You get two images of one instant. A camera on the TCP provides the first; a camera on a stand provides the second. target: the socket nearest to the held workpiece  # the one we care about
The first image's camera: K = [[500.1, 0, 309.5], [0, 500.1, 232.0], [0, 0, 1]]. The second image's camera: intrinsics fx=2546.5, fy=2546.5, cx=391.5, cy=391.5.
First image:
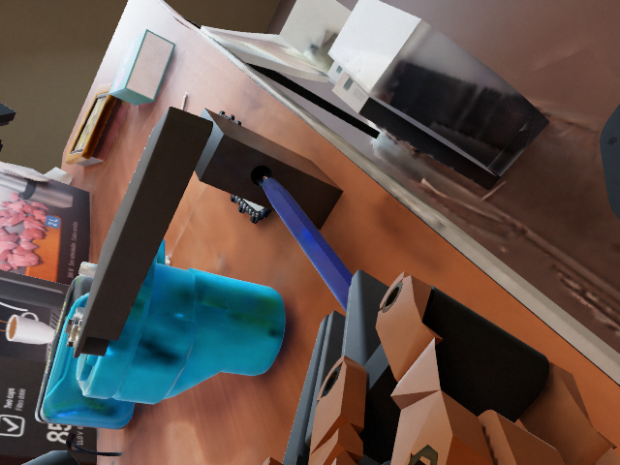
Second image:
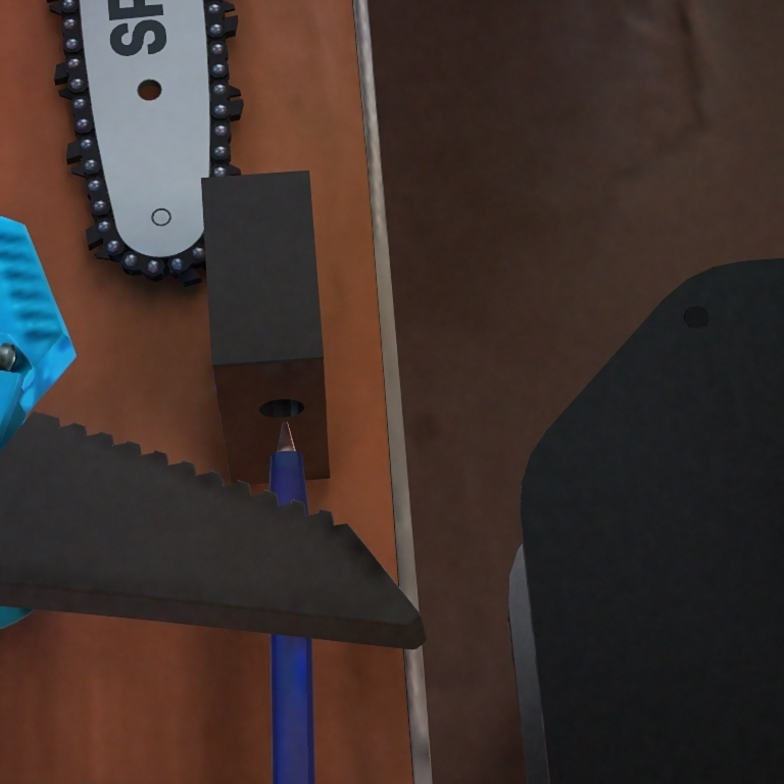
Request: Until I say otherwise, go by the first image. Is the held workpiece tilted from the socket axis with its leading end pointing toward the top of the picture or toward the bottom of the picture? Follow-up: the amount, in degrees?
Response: Up, 3°
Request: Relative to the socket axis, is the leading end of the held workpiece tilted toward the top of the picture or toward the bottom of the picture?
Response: Up
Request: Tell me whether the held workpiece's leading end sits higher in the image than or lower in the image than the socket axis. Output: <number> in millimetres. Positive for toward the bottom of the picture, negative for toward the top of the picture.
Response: -0.5
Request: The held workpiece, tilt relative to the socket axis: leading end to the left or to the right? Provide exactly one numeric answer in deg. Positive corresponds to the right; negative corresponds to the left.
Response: -3
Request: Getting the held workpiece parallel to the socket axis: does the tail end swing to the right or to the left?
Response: Left
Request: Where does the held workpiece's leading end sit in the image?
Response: (263, 177)
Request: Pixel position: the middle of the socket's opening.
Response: (261, 175)
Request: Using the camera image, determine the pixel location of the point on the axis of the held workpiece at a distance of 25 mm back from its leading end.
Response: (282, 200)
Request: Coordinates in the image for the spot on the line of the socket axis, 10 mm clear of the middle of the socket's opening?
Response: (267, 183)
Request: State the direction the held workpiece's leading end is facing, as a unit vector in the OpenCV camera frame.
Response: [-0.40, -0.50, 0.77]
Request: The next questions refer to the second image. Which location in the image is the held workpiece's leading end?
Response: (285, 422)
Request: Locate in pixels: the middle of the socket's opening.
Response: (281, 408)
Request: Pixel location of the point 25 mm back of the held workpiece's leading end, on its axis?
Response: (290, 526)
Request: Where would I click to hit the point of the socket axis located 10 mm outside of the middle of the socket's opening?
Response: (284, 448)
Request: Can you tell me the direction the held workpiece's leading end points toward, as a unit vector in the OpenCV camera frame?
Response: [-0.06, -0.94, 0.34]
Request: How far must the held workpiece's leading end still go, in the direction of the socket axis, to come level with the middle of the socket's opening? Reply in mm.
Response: 3.5 mm
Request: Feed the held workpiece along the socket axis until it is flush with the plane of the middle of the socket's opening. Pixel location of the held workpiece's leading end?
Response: (284, 408)
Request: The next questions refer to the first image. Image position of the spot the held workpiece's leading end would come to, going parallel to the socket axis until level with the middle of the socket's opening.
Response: (261, 174)
